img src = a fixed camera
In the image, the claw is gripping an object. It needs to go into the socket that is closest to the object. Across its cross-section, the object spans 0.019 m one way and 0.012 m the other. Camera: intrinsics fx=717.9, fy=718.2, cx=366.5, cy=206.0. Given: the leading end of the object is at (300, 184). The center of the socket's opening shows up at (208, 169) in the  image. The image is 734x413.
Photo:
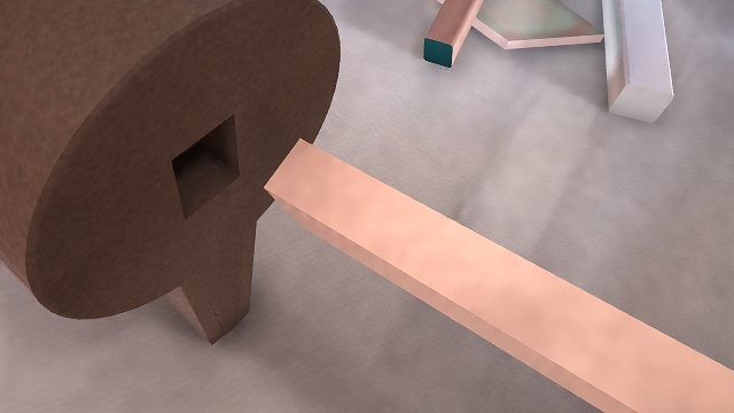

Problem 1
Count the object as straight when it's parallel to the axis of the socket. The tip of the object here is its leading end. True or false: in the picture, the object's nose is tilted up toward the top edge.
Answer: False
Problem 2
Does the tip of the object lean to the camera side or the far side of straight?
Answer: It leans to the far side, by 13°.
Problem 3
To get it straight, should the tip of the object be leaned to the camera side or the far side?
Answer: Lean it 13° to the camera side.
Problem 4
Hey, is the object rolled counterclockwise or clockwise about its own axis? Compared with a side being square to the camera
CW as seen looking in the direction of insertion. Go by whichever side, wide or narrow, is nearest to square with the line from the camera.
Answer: clockwise
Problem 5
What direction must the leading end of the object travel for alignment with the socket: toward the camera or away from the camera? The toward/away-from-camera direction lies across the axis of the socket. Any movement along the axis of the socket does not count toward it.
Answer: toward
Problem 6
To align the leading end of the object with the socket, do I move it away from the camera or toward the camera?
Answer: toward
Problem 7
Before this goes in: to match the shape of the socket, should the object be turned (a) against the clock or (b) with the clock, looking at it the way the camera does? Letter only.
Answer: b
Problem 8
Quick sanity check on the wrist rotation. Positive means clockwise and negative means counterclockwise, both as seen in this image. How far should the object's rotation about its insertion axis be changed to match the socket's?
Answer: 19°
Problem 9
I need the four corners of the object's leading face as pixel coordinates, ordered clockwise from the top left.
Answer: (300, 138), (332, 181), (300, 225), (263, 187)
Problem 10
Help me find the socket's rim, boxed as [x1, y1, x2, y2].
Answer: [171, 113, 239, 220]
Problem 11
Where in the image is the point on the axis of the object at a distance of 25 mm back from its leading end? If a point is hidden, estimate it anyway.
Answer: (397, 240)
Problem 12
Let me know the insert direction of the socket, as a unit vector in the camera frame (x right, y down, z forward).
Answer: [-0.74, -0.61, 0.27]
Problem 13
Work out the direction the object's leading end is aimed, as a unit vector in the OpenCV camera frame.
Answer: [-0.77, -0.44, 0.46]
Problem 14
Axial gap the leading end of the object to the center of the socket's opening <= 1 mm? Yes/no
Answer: no
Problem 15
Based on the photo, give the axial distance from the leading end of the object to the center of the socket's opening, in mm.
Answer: 15.2
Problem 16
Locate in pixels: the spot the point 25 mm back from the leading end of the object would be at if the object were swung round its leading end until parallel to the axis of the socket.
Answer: (392, 261)
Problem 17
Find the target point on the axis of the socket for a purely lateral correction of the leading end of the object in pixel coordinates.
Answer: (261, 215)
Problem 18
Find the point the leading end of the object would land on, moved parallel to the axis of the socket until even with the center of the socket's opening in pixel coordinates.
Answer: (248, 140)
